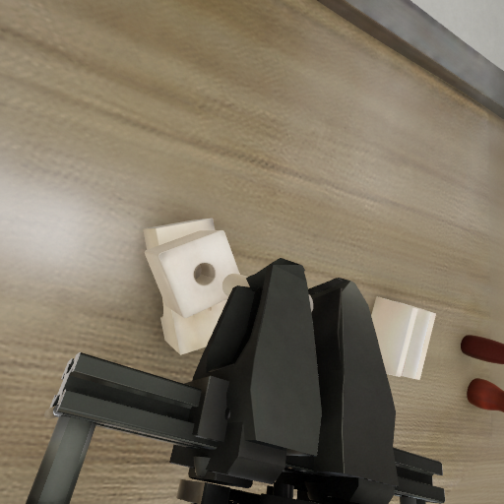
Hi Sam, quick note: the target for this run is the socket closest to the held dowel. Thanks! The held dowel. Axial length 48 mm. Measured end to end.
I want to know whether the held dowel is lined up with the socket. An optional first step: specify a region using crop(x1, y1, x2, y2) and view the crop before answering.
crop(170, 250, 270, 350)
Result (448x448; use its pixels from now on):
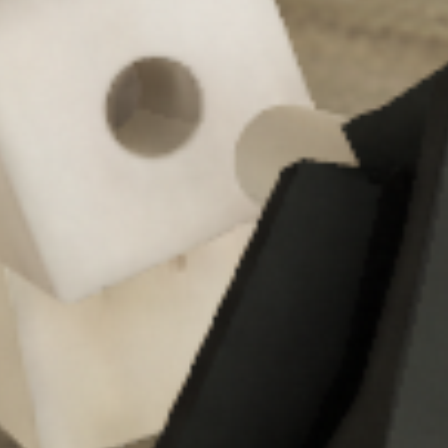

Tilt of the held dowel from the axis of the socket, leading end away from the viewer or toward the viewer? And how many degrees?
Hard to tell from this view: probably between 7.0° toward and 23.0° away. I'd look again from closer, or from another side.

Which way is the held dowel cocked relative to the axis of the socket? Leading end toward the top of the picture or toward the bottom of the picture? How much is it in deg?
Unclear from this view: somewhere between 18.0° up and 11.0° down. A closer look or another angle would help.

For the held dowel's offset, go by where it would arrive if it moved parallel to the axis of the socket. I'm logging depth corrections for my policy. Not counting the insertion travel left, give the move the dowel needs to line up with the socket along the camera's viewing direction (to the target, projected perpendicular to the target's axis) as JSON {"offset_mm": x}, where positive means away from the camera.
{"offset_mm": -4.7}

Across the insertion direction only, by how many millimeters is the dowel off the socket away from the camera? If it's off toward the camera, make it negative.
+4.7 mm

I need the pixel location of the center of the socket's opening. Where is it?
[155, 107]

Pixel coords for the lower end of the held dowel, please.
[283, 157]

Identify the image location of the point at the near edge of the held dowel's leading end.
[233, 144]

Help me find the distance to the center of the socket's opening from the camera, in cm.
16.7 cm

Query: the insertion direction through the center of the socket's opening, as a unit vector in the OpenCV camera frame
[-0.45, -0.04, 0.89]

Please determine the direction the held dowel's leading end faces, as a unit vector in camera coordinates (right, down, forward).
[-0.42, -0.05, 0.91]

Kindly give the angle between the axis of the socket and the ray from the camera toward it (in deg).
20.6

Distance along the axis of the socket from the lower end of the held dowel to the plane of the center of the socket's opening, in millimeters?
19.8 mm

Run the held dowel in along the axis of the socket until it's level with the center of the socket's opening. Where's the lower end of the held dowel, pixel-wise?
[197, 133]

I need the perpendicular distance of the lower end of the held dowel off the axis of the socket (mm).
4.9
